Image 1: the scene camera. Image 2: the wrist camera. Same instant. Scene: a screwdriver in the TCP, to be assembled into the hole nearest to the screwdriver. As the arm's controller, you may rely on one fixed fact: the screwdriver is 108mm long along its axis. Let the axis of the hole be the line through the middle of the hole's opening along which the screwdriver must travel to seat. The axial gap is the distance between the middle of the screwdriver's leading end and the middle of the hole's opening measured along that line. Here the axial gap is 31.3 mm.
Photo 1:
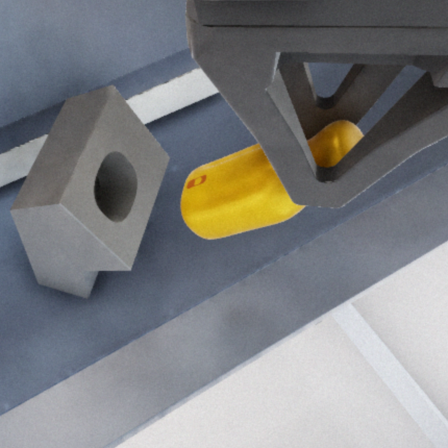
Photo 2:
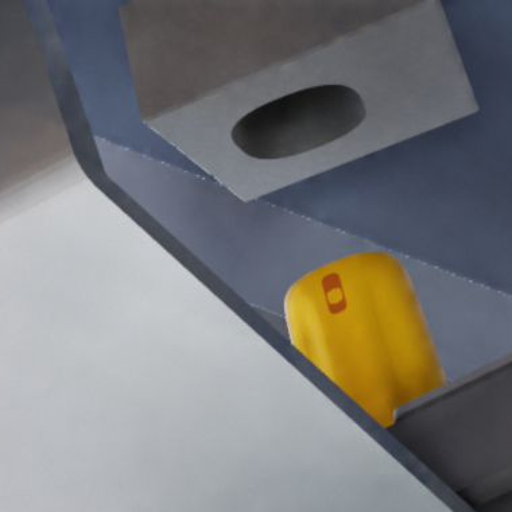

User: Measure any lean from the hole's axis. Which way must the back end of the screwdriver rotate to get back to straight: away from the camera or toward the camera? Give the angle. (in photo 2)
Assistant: Away from the camera, 13°
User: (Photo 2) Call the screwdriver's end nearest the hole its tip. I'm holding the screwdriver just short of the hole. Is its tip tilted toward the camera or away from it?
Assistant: Away from the camera.
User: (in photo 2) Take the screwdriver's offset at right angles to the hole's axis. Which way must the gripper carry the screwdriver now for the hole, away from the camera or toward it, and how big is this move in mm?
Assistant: Toward the camera, 14.0 mm.
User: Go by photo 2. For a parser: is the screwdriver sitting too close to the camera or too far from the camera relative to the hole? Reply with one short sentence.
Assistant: It is too far from the camera.
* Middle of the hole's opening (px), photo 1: (116, 186)
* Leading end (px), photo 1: (197, 205)
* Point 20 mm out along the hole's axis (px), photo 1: (157, 180)
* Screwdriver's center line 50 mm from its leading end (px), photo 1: (320, 165)
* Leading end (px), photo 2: (344, 280)
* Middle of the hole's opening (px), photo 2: (300, 124)
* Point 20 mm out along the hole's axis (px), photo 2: (323, 208)
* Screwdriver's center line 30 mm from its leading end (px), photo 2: (380, 406)
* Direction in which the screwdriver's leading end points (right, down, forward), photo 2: [-0.26, -0.81, 0.52]
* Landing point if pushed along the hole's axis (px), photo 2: (309, 154)
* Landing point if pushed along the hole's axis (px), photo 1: (132, 212)
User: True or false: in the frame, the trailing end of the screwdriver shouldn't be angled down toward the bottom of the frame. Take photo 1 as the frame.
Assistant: False
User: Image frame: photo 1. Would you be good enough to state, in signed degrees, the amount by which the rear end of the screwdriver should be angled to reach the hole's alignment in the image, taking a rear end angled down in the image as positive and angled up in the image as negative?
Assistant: +10°
